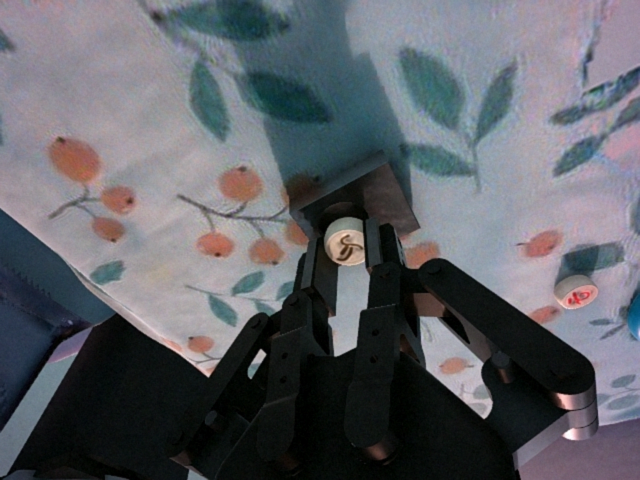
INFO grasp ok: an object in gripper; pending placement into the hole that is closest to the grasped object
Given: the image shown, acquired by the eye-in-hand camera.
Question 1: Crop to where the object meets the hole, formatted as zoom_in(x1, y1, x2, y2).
zoom_in(280, 170, 400, 290)
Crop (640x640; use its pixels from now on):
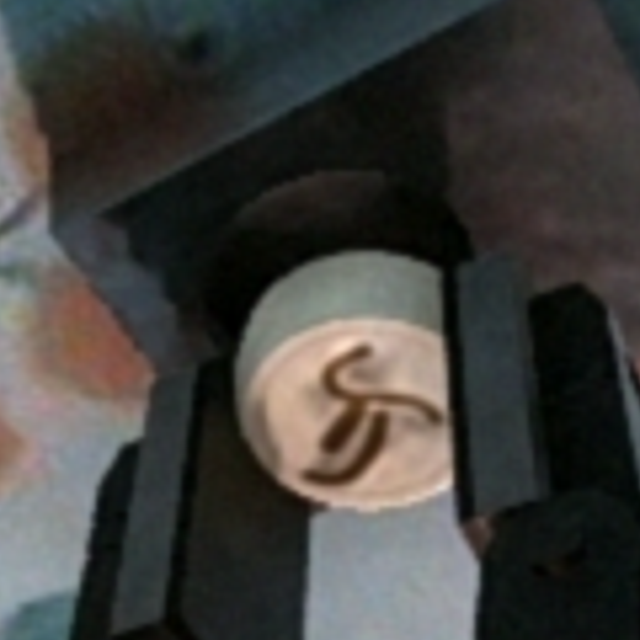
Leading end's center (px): [366, 351]
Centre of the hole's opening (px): [339, 291]
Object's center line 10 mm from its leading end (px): [366, 414]
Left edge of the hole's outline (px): [203, 322]
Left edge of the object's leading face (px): [244, 368]
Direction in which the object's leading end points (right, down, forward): [0.07, -0.61, 0.79]
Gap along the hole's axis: 4 mm
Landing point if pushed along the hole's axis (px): [360, 327]

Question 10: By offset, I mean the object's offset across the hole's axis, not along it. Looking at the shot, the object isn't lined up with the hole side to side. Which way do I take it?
Left

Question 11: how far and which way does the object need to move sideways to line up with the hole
1 mm left

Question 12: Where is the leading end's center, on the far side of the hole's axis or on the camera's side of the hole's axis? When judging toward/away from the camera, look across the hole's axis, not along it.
Far side

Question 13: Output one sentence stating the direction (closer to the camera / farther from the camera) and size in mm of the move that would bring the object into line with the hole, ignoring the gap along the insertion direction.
Move it 5 mm closer to the camera.

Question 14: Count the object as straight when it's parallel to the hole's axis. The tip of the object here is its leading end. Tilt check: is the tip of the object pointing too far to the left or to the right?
right

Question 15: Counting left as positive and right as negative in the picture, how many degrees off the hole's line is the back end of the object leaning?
8°
